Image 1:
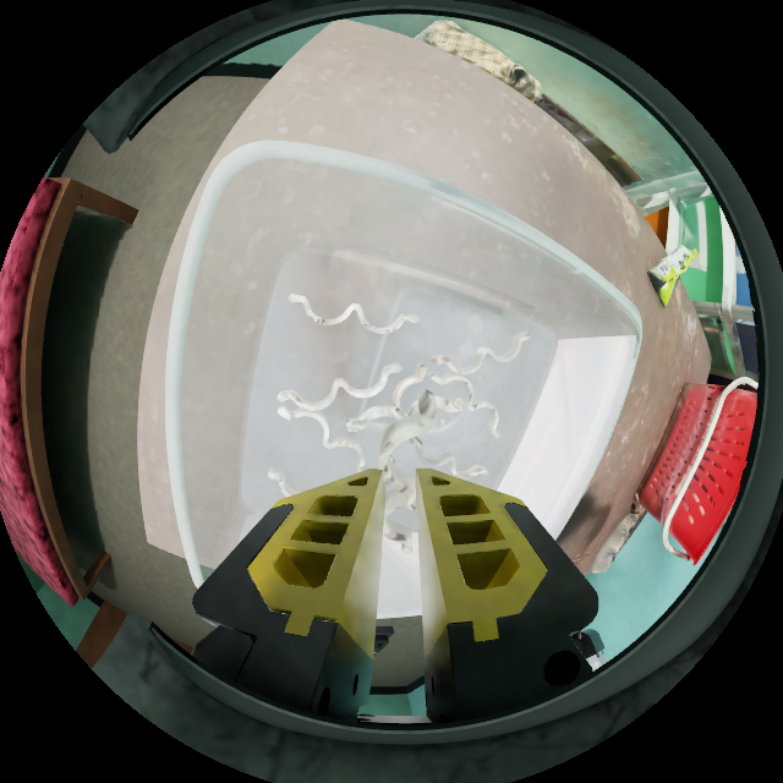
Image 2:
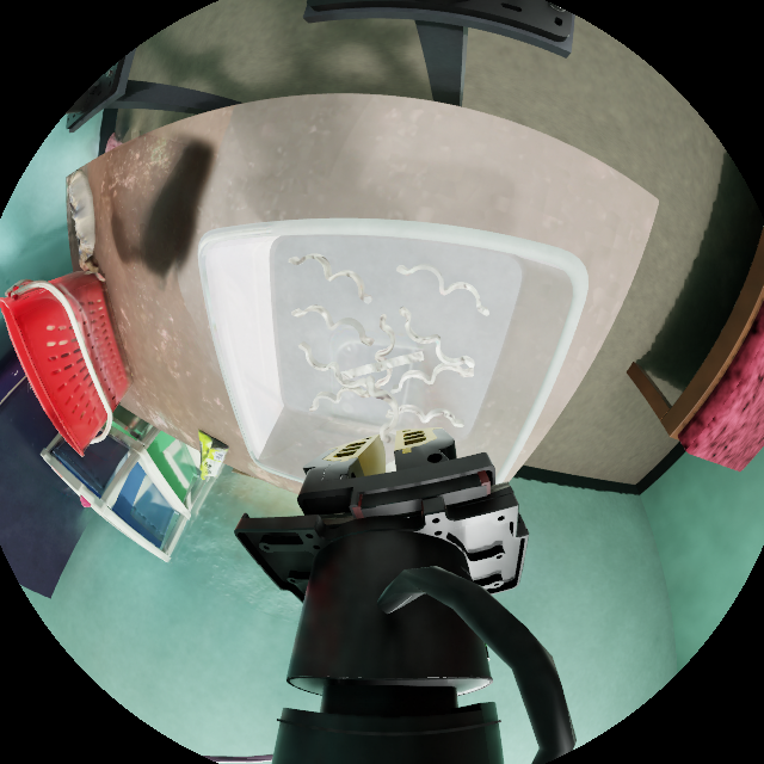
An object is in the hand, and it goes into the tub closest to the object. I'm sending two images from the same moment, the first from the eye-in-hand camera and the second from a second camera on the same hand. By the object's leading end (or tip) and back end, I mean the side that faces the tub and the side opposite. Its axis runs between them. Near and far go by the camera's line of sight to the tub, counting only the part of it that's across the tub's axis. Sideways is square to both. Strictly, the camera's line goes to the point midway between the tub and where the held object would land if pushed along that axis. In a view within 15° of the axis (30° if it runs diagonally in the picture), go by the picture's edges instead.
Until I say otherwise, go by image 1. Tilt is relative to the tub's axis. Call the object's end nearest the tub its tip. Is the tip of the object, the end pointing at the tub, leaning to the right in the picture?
Yes
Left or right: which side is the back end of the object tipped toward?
Left
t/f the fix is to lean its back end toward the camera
true
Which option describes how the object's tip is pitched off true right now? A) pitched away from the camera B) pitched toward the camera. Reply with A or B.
B
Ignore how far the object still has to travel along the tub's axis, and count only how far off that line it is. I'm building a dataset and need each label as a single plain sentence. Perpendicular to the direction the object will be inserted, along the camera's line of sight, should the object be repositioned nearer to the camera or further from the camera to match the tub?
It should be repositioned further from the camera.
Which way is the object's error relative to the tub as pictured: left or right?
Left
